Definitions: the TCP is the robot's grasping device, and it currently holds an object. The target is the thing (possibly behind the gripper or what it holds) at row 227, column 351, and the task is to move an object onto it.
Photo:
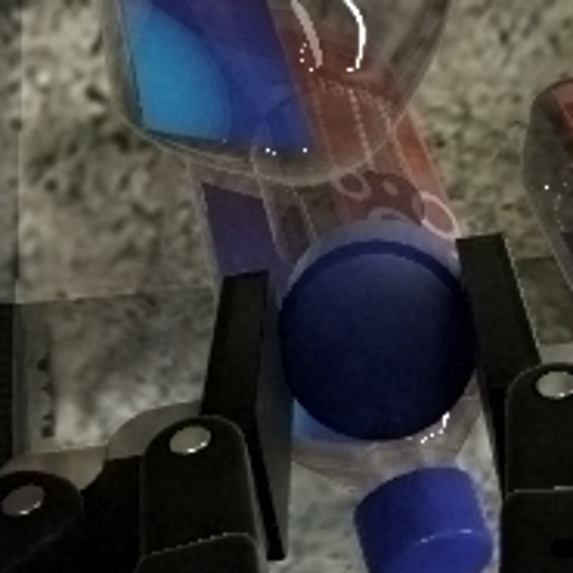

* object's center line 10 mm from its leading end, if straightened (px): (396, 365)
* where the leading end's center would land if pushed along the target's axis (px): (355, 247)
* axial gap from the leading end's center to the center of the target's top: 14.2 mm
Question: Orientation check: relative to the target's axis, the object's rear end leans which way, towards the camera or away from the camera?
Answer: towards
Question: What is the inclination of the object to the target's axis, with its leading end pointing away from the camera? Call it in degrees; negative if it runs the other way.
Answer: +41
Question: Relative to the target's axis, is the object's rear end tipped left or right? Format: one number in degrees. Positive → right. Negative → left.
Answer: -5
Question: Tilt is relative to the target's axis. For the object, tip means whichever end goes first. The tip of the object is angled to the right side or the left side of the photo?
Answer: It is angled to the right side.
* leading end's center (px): (378, 314)
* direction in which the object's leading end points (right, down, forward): [0.03, 0.00, 1.00]
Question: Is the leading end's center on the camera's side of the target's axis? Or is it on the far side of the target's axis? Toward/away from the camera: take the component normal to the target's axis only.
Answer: far side
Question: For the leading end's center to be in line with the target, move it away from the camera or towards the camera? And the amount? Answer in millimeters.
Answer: towards, 5.4 mm
